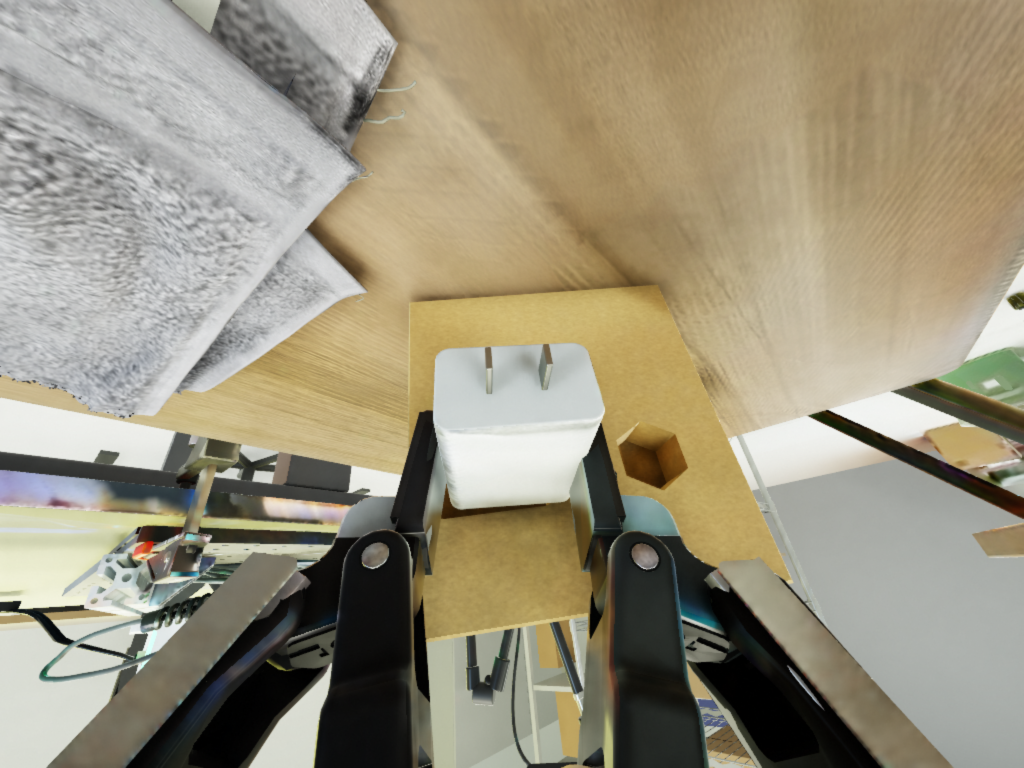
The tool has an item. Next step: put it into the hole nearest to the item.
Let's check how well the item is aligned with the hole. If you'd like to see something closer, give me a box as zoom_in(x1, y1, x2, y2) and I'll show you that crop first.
zoom_in(380, 330, 640, 590)
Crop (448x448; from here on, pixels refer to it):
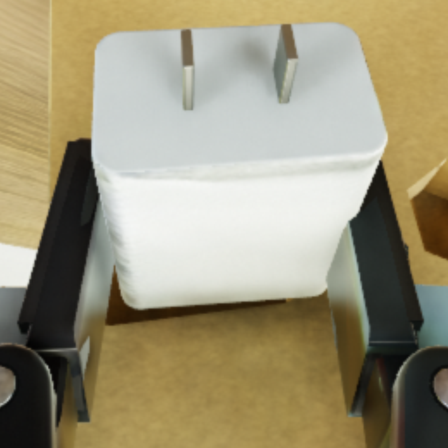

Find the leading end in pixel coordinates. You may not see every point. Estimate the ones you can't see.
[221, 242]

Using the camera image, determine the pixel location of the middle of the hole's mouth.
[191, 246]

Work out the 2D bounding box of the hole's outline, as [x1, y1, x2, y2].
[88, 175, 301, 328]

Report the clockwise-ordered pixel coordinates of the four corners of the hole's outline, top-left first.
[88, 196], [278, 175], [301, 300], [91, 328]

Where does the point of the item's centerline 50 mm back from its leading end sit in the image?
[232, 80]

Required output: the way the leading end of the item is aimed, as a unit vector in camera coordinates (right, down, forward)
[-0.03, 0.61, 0.79]

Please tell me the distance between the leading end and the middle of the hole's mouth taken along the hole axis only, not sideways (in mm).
4.6 mm

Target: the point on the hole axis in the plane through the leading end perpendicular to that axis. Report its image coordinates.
[190, 239]

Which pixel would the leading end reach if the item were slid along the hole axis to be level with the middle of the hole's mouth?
[220, 249]

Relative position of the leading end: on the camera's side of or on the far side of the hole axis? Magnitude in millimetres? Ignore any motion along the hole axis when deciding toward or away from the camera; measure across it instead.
camera's side, 0.5 mm

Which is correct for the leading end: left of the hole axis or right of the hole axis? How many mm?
right, 5.9 mm

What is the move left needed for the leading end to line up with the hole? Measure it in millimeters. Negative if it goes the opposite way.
5.9

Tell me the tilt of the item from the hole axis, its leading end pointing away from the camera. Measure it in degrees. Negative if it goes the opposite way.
-6.7

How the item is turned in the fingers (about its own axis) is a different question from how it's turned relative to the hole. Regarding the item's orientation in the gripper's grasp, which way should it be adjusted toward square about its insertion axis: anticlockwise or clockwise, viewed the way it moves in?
Clockwise

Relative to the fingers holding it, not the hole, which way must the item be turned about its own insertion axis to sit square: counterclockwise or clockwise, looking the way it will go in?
Clockwise

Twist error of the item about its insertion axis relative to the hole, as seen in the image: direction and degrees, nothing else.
clockwise 2.9°

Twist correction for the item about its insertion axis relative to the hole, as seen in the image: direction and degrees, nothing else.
counterclockwise 2.9°
